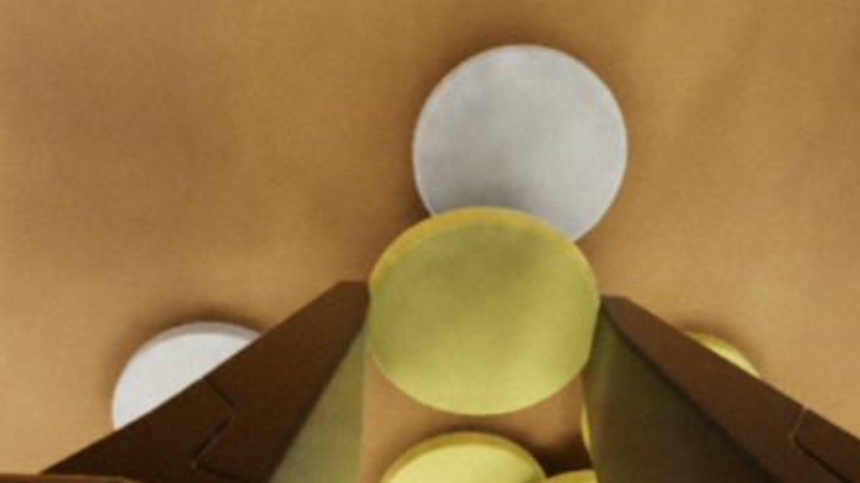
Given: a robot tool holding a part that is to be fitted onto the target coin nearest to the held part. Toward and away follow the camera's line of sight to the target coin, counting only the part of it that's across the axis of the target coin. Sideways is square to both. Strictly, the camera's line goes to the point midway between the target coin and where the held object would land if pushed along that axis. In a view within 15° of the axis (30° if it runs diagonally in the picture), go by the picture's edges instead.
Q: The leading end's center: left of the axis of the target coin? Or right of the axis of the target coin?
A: left
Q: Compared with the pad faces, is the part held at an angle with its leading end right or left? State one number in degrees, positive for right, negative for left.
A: 1
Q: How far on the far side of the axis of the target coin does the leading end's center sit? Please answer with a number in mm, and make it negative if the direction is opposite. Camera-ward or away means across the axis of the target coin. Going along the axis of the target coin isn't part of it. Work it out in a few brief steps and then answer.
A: Leading end at [481, 308], target coin at [521, 159]
Gap along the axis ≈ 14.3 mm
Pushed straight on, it lands at [470, 264]
Its miss has a component of 80.0 px away from the camera
Scale that way ≈ 6.98 px/mm
Offset = 80.0 / 6.98 = 11.5 mm
Answer: 11.5
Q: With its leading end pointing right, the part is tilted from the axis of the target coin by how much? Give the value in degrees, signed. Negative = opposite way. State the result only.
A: 7
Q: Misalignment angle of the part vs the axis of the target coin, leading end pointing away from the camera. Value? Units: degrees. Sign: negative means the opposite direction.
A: -7
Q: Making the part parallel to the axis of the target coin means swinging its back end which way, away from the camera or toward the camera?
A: toward
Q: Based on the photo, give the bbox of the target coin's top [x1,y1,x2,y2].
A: [412, 48, 628, 259]
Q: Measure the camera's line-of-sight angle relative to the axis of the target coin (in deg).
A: 18°
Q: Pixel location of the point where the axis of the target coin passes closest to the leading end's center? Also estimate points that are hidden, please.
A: [539, 192]
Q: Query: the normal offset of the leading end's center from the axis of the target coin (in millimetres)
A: 16.1 mm
